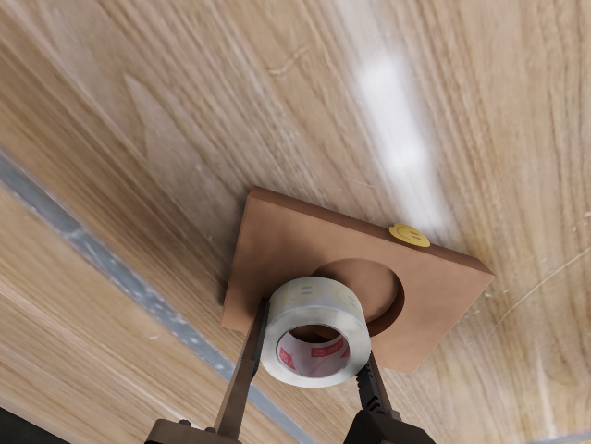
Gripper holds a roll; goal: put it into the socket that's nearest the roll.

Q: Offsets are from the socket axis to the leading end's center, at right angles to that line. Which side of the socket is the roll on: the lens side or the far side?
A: the far side

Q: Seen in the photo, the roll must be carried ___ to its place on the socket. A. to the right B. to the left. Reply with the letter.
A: A
